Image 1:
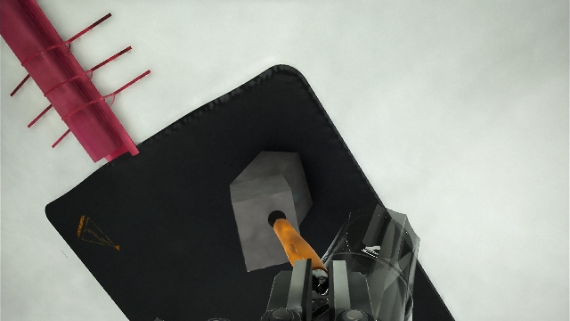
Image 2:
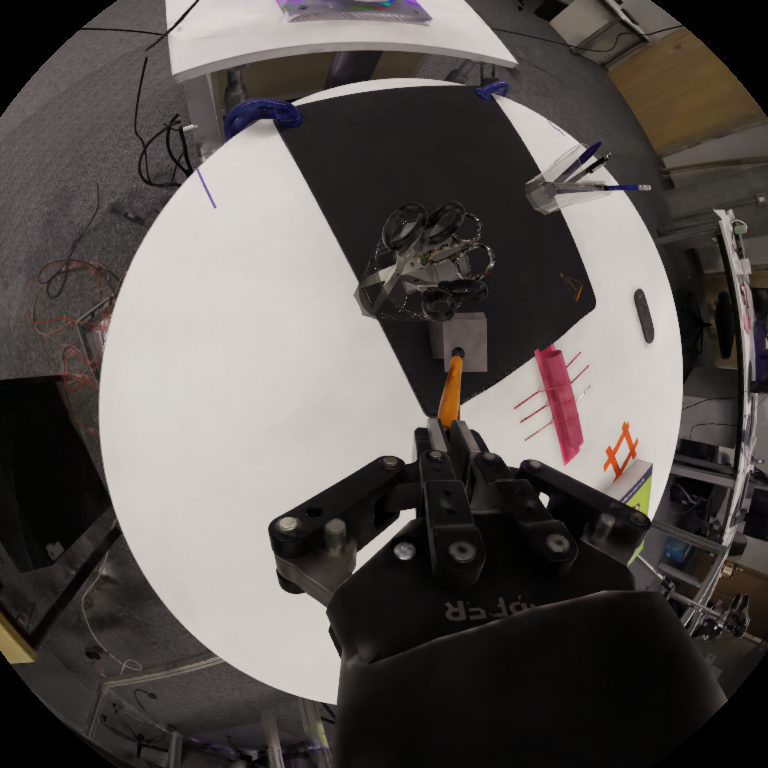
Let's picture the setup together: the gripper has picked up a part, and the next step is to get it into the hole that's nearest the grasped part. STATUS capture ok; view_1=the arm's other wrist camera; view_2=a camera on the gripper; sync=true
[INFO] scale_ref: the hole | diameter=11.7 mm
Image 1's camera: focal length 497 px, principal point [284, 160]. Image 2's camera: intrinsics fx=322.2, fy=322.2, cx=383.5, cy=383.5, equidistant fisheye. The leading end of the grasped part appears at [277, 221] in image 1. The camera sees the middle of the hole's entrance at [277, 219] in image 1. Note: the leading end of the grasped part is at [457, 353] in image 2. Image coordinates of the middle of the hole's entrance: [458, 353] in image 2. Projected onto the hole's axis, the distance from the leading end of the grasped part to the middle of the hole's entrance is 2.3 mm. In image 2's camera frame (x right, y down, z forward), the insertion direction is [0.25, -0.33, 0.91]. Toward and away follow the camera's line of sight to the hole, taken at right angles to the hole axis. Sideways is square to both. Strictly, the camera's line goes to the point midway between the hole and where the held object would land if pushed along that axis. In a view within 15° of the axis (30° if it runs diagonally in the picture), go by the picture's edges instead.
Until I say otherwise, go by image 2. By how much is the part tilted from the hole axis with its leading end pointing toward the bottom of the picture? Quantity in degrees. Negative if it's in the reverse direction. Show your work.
Leading end at [457, 353]
50 mm back along its center line: [454, 378]
If it were straight, that would be at [455, 370]
The difference has a component of 7.7 px toward the bottom of the picture
At about 1.31 px/mm, that's 7.7 / 1.31 = 5.9 mm
Its tail end leans asin(5.9 / 50) = 7° that way, so its leading end points toward the top of the picture
Answer: -7
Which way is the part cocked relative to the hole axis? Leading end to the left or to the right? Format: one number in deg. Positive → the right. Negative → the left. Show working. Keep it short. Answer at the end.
Leading end at [457, 353]
50 mm back along its center line: [454, 378]
If it were straight, that would be at [455, 370]
The difference has a component of 0.9 px to the left
At about 1.36 px/mm, that's 0.9 / 1.36 = 0.7 mm
Its tail end leans asin(0.7 / 50) = 1° that way, so its leading end points to the right
Answer: +1
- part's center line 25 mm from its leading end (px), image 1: [283, 229]
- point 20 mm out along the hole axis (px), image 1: [281, 229]
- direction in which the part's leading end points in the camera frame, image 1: [-0.14, -0.07, 0.99]
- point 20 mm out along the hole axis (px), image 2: [457, 359]
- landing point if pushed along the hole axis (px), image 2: [457, 353]
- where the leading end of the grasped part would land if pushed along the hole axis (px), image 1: [277, 219]
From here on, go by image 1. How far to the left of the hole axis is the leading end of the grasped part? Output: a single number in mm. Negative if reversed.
-0.1
